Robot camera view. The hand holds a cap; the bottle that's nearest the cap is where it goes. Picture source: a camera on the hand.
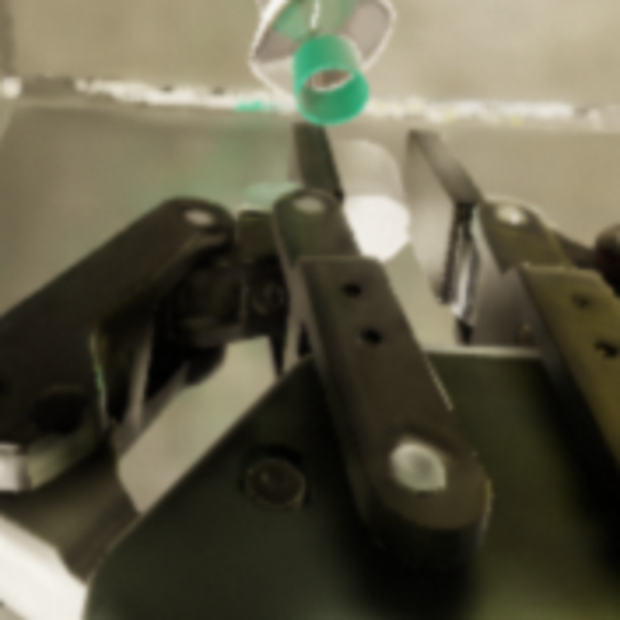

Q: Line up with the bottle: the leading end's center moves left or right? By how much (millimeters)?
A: 0.3 mm left

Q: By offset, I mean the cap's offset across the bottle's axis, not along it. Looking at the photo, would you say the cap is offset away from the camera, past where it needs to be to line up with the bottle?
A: Yes

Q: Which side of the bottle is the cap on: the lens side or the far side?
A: the far side
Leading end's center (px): [348, 177]
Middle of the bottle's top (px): [331, 95]
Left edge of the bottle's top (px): [295, 102]
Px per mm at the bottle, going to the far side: 2.9
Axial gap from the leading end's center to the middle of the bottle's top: 29.5 mm
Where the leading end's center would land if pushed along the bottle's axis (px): [334, 104]
